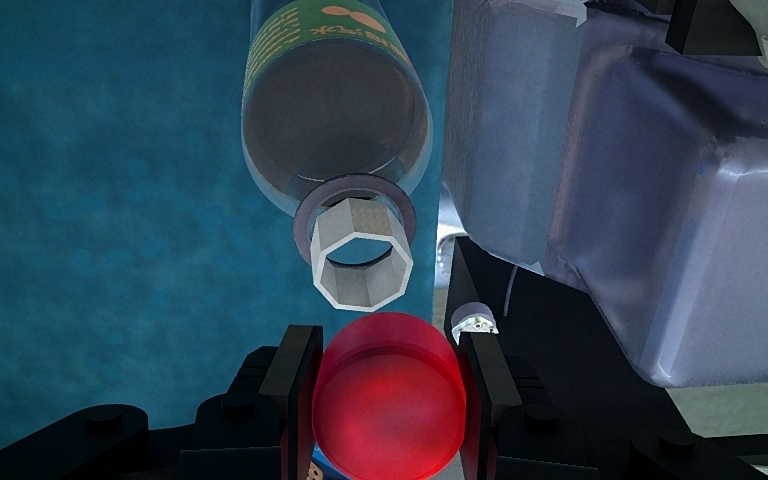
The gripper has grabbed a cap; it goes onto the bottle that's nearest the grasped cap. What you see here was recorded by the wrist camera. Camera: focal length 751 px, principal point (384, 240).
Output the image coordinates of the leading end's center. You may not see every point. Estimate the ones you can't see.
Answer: (389, 379)
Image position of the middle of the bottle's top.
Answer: (363, 273)
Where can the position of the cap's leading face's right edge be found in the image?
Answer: (459, 367)
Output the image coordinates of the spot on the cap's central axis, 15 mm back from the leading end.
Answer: (389, 410)
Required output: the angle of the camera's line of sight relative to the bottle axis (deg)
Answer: 36°
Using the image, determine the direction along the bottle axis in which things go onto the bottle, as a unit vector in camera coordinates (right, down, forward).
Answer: [-0.13, -0.55, 0.83]
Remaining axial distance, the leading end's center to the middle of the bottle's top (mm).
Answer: 31 mm
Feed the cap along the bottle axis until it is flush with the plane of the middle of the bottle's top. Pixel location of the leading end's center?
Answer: (371, 290)
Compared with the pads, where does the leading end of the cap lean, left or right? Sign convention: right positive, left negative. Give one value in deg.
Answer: -1
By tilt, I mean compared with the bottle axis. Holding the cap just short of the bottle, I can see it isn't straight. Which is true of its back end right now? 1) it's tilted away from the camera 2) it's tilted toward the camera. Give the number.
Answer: 2
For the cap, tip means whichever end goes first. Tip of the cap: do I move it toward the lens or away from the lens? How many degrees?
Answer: Toward the lens, 22°
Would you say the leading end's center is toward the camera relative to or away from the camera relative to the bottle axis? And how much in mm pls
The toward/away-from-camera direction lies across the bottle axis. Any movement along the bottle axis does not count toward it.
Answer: away, 5 mm
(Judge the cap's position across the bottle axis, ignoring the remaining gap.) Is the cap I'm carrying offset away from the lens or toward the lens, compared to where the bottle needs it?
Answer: It's offset away from the lens.
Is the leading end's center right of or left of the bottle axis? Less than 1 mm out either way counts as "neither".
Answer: right
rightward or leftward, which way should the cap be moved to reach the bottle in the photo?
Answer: leftward
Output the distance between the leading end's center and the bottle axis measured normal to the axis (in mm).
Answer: 6 mm
